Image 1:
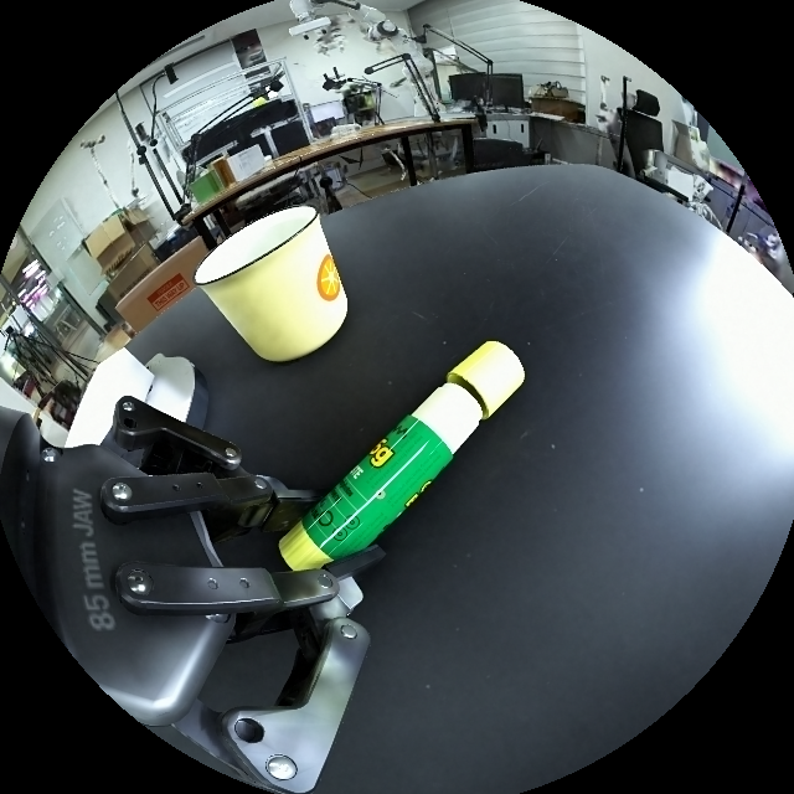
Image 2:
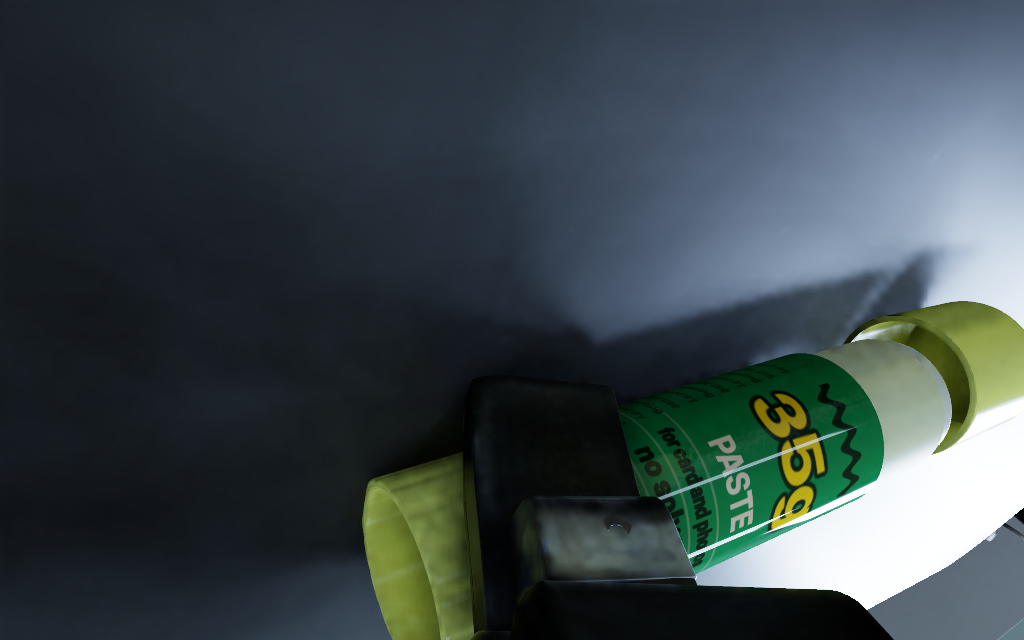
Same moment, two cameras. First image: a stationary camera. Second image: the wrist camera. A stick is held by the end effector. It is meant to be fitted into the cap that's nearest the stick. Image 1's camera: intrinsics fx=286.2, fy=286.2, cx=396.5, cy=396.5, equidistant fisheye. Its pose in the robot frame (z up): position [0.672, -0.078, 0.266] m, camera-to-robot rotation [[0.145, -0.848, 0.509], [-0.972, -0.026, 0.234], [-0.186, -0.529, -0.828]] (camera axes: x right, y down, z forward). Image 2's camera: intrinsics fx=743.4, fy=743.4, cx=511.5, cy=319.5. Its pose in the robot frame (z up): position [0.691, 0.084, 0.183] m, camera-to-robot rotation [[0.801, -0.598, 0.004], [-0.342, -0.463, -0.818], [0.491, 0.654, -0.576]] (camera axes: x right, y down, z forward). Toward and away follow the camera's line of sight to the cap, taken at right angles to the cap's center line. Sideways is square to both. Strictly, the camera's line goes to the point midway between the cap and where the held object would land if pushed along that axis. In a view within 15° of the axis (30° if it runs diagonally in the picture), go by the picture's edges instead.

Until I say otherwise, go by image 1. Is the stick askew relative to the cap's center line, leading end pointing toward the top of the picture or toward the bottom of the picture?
Up
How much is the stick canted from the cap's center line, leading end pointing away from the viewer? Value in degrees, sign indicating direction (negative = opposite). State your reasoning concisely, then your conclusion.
If it were straight, the stick would be seen about 68° from end-on
It's seen about 67° from end-on
Its back end leans 68 - 67 = 1° toward the viewer, so its leading end points away from the viewer
So: +1
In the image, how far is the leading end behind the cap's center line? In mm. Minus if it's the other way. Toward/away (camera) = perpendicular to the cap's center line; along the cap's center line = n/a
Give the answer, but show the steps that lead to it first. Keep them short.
Image 1: leading end at (463, 400), cap at (466, 396)
Image 2: leading end at (893, 398), cap at (899, 386)
Let g be the gap along the axis, d the offset away from image 1's camera, and s the offset downward in image 1
s ≈ 0.3 mm
In image 1 it looks 2.6 mm out along the axis: 0.92 g + 0.39 d = 2.6
In image 2 it looks 1.9 mm across the axis (down is positive): -1.0 d + 0.08 s = 1.9
Solving: g = 3.6 mm, d = -1.9 mm
So: -1.9
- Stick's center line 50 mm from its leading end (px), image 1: (392, 475)
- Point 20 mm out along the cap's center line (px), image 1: (438, 422)
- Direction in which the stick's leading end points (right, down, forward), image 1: [0.69, -0.68, 0.24]
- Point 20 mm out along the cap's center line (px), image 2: (845, 404)
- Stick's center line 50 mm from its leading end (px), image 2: (718, 463)
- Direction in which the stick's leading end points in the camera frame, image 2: [0.86, -0.18, 0.48]
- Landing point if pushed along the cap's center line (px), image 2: (903, 395)
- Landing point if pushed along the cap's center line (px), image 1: (468, 396)
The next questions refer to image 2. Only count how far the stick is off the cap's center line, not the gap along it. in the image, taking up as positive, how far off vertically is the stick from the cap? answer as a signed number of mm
-1.9 mm
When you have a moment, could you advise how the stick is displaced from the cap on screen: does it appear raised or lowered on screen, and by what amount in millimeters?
Lowered, 1.9 mm
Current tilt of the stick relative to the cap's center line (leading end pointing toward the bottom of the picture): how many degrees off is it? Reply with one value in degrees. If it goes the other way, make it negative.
-1
